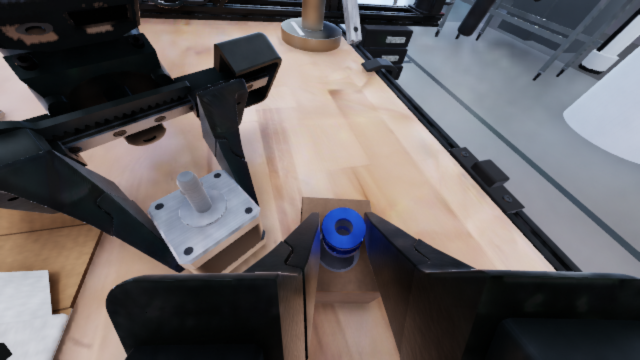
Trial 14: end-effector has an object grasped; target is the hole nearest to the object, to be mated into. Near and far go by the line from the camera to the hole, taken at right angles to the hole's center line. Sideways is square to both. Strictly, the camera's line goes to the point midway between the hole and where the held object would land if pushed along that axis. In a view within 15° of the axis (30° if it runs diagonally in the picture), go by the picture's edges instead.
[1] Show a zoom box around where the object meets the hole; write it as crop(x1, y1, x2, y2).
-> crop(290, 200, 390, 300)
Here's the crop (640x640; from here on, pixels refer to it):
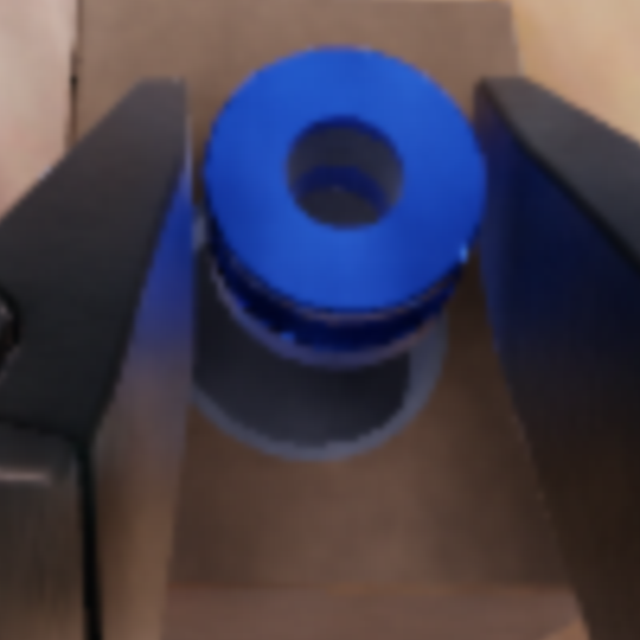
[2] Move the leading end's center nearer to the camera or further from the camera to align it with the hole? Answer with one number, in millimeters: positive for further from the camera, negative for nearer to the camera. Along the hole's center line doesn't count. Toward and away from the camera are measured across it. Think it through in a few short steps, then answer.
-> Leading end at [333, 239], hole at [301, 305]
Gap along the axis ≈ 8.2 mm
Pushed straight in, it lands at [314, 279]
Its miss has a component of 29.1 px further from the camera
Scale that way ≈ 11.24 px/mm
Offset = 29.1 / 11.24 = 2.6 mm
So: -2.6
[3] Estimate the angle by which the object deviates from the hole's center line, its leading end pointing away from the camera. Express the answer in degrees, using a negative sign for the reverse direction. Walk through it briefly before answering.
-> Leading end at [333, 239]
10 mm back along its center line: [340, 192]
If it were straight, that would be at [359, 183]
The difference has a component of 15.5 px nearer to the camera
At about 12.11 px/mm, that's 15.5 / 12.11 = 1.3 mm
Its rear end leans asin(1.3 / 10) = 7° that way, so its leading end points further from the camera
So: 7
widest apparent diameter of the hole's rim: 277 px
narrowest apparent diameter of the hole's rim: 252 px
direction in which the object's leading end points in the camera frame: [0.03, 0.57, 0.82]
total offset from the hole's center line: 2.6 mm
